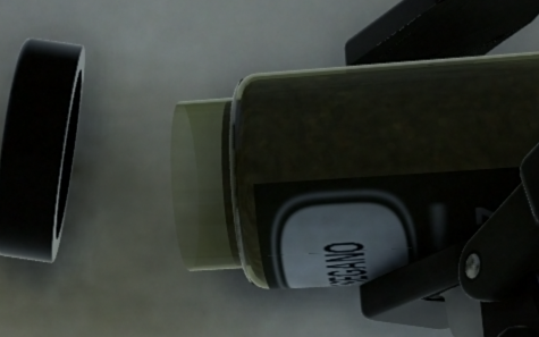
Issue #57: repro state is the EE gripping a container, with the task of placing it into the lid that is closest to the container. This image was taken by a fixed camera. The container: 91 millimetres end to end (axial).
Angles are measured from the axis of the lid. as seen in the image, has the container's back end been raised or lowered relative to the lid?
it's been raised.

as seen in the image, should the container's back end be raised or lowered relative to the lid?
it should be lowered.

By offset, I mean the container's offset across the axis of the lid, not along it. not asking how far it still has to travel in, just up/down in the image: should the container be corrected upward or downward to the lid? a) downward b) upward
b

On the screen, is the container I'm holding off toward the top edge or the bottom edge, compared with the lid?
bottom

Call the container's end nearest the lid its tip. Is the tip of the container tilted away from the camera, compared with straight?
Yes

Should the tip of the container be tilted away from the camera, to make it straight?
No

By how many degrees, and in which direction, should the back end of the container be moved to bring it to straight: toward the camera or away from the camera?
10.1°, away from the camera
